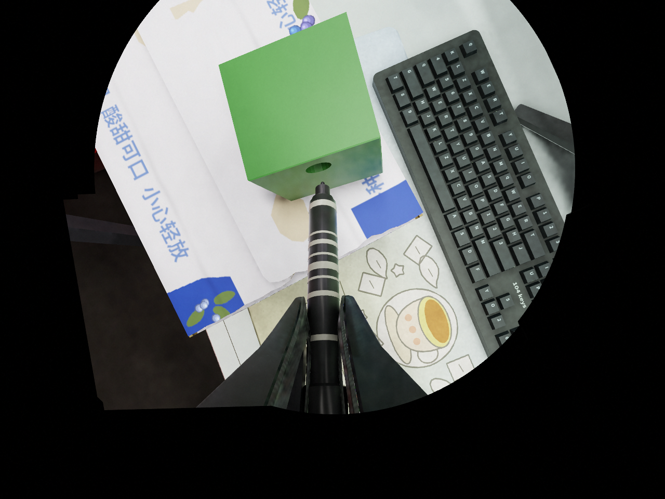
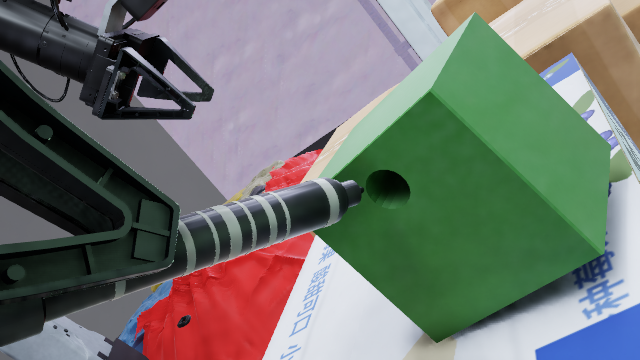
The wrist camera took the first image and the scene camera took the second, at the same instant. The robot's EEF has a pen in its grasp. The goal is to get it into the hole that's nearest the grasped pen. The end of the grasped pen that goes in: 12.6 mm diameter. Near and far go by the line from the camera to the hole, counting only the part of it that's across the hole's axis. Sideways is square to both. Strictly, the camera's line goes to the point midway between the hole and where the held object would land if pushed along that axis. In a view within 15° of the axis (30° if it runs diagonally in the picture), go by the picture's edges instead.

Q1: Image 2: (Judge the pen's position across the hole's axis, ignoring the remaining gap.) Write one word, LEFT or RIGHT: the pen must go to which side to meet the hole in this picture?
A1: RIGHT
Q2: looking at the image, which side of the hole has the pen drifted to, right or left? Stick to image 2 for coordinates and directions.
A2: left
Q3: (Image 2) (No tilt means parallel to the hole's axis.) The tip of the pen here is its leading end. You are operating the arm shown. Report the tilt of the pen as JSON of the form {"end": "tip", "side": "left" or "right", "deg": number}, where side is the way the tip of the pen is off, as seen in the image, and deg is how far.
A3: {"end": "tip", "side": "right", "deg": 29.0}
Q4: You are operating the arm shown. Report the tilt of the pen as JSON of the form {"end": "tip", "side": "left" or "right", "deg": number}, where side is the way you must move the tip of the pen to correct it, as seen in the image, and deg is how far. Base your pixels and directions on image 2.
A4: {"end": "tip", "side": "left", "deg": 29.0}
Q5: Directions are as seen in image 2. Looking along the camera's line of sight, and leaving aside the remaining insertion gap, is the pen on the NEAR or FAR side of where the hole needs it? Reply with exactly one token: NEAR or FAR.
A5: NEAR
